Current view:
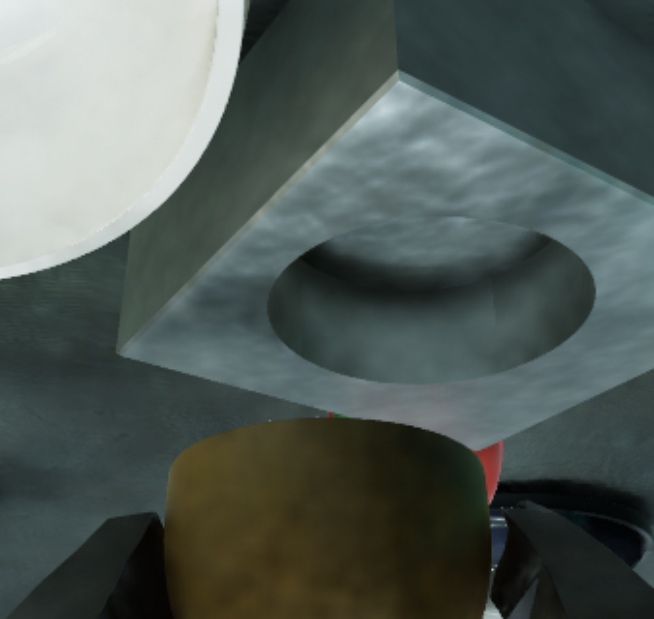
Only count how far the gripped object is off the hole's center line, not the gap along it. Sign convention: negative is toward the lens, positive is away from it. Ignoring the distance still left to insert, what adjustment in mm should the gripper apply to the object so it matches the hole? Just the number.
-1.1
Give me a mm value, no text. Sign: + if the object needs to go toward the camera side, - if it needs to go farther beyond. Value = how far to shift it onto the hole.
1.1
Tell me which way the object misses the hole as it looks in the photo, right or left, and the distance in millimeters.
Left, 16.7 millimeters
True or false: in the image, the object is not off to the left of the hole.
False
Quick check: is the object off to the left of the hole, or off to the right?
It's off to the left.
